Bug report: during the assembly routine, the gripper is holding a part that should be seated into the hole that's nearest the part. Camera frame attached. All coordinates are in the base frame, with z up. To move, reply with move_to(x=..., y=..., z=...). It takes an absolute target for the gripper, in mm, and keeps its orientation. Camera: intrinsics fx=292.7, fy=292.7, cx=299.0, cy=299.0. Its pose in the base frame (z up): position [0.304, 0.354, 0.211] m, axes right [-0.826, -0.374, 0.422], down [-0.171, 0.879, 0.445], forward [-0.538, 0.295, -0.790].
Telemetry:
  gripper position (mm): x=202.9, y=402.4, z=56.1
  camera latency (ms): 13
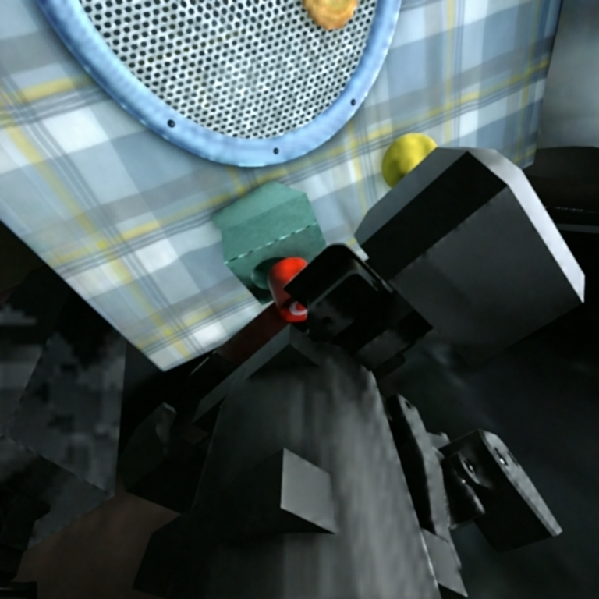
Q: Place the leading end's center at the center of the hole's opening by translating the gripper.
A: move_to(x=207.4, y=407.0, z=47.2)
